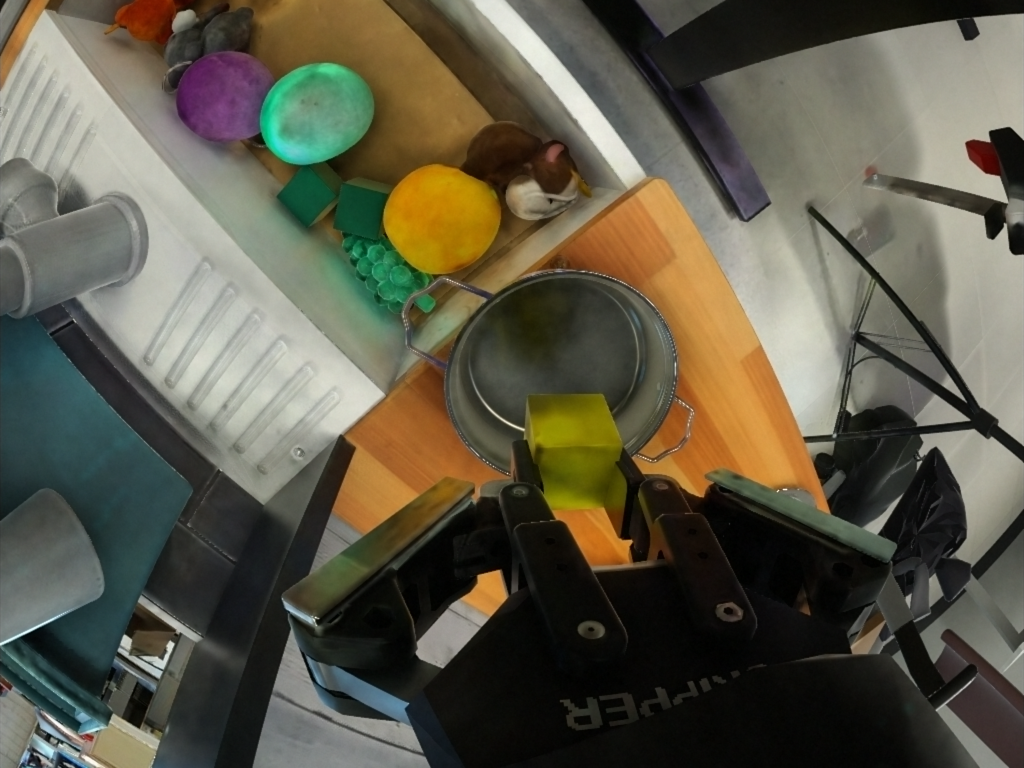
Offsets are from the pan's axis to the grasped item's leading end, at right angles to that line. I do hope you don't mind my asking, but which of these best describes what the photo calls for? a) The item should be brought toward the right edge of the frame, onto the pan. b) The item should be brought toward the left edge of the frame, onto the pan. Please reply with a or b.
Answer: a
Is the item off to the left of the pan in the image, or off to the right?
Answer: It's off to the left.
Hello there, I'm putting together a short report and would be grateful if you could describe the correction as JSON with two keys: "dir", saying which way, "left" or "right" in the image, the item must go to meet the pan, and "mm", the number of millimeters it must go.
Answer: {"dir": "right", "mm": 6.7}
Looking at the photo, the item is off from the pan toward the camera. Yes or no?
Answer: No
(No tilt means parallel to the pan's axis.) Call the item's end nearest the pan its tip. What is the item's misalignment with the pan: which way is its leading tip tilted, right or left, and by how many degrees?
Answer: Right, 2 degrees
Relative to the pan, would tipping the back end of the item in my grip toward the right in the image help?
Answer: Yes
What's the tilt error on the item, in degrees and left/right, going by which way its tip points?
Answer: 2° right
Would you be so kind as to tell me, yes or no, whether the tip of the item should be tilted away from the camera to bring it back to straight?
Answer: Yes
